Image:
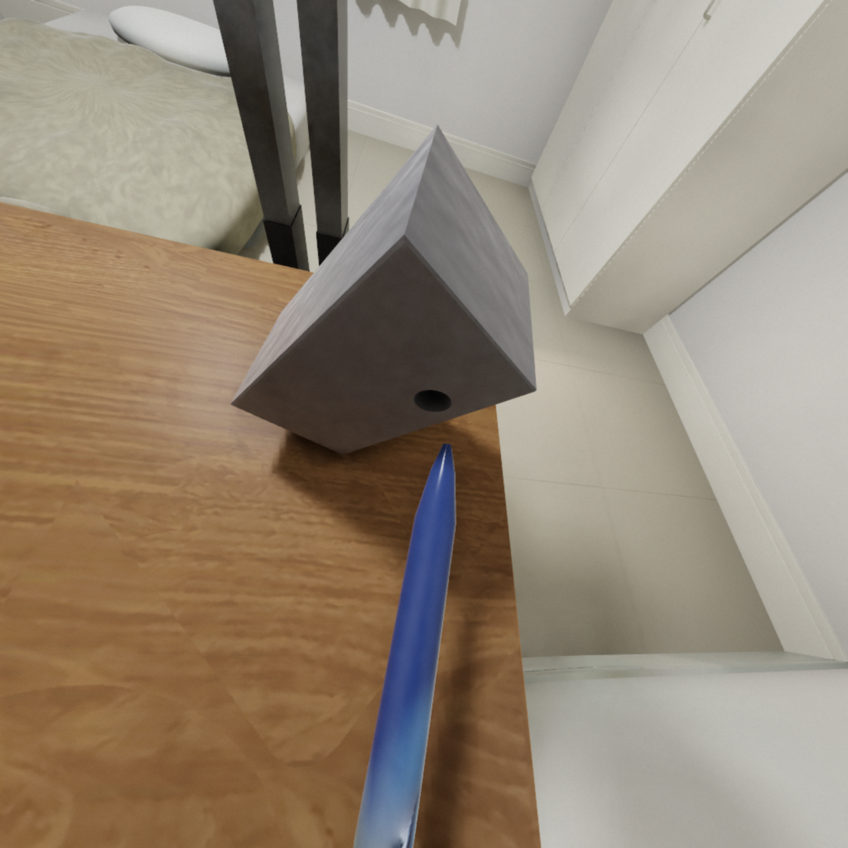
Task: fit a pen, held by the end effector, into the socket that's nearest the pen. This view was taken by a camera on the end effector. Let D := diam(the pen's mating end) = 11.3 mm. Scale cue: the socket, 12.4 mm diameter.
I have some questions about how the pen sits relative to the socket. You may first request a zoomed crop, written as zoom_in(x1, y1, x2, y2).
zoom_in(360, 350, 600, 590)
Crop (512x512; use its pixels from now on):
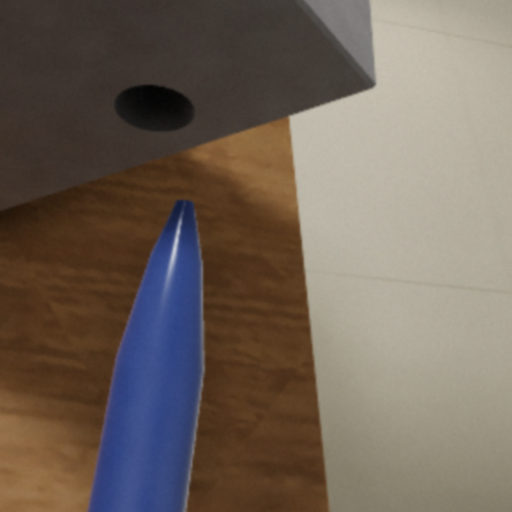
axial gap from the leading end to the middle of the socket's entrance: 16.0 mm
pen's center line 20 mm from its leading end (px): [160, 355]
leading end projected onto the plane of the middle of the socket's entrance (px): [195, 104]
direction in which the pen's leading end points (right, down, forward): [0.18, -0.94, 0.28]

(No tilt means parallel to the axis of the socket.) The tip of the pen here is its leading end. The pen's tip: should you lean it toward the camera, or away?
away

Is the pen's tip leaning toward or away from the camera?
It's leaning toward the camera.

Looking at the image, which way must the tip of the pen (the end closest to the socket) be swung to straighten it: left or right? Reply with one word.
left

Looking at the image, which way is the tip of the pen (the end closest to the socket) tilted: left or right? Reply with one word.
right

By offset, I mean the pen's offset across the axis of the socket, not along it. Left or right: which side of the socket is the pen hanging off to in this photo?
right

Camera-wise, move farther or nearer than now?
Farther

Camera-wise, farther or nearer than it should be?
Nearer
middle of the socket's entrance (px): [154, 109]
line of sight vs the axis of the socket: 56°
